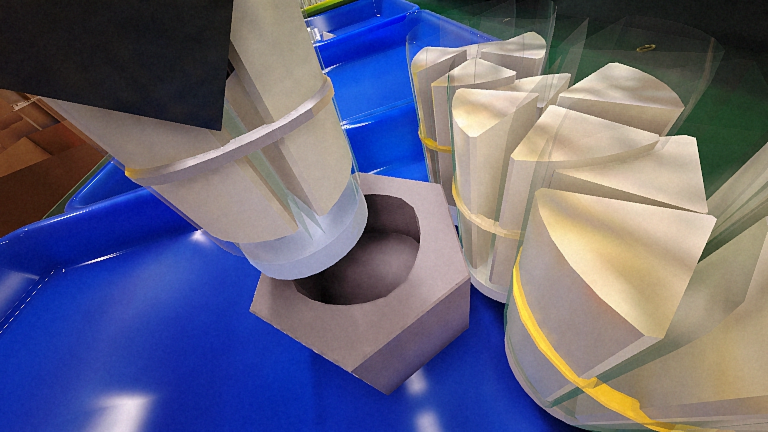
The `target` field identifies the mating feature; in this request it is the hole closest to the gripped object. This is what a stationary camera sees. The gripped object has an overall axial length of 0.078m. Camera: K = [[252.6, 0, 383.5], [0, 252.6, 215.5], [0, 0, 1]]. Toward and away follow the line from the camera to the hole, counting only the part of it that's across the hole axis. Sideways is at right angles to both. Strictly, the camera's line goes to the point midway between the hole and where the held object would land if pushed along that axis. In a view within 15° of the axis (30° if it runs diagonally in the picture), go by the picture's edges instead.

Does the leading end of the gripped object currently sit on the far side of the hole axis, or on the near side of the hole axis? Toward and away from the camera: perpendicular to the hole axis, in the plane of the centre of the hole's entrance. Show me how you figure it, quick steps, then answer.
Lower end at (311, 227), hole at (354, 240)
Gap along the axis ≈ 8.1 mm
Pushed straight in, it lands at (322, 242)
Its miss has a component of 14.8 px to the far side
Scale that way ≈ 2.26 px/mm
Offset = 14.8 / 2.26 = 6.5 mm
=> Far side

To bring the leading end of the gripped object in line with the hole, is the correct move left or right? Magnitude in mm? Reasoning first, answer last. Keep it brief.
Lower end at (311, 227), hole at (354, 240)
Gap along the axis ≈ 8.1 mm
Pushed straight in, it lands at (322, 242)
Its miss has a component of 28.6 px left
Scale that way ≈ 3.16 px/mm
Offset = 28.6 / 3.16 = 9.1 mm
=> Right, 9.1 mm

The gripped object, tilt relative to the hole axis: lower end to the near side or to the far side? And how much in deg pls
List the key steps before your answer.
Lower end at (311, 227)
30 mm back along its center line: (252, 141)
If it were straight, that would be at (251, 143)
The difference has a component of 1.3 px to the far side
At about 1.79 px/mm, that's 1.3 / 1.79 = 0.7 mm
Its back end leans asin(0.7 / 30) = 1° that way, so its lower end points to the near side
=> Near side, 1°
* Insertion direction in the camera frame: [0.23, 0.65, 0.72]
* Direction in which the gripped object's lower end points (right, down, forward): [0.23, 0.67, 0.70]
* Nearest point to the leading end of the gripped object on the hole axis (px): (345, 224)
